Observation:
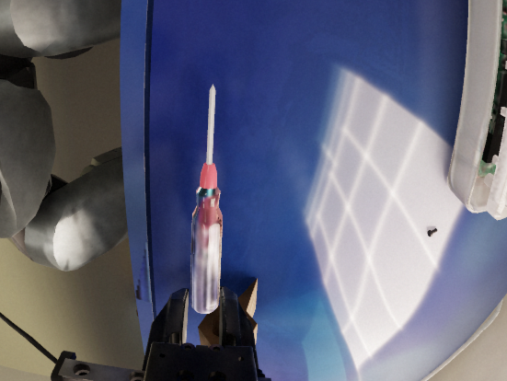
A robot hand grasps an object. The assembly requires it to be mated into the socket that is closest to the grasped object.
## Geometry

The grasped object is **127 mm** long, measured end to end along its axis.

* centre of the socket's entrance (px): [227, 325]
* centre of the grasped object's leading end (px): [204, 307]
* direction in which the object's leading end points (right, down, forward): [-0.05, 0.92, 0.39]
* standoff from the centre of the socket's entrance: 13 mm
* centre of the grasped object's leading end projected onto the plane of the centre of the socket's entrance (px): [205, 320]
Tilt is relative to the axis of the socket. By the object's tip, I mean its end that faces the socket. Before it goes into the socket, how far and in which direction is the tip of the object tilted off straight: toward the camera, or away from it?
11.5° toward the camera
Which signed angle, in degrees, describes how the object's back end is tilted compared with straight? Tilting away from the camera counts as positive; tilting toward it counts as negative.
+11.5°
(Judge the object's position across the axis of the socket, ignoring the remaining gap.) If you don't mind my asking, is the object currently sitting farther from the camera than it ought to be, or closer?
farther
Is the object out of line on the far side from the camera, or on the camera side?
On the far side from the camera, 5 mm.
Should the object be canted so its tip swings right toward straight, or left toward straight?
Right
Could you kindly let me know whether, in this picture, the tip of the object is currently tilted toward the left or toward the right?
The tip is tilted toward the left.
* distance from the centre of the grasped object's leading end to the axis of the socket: 14 mm
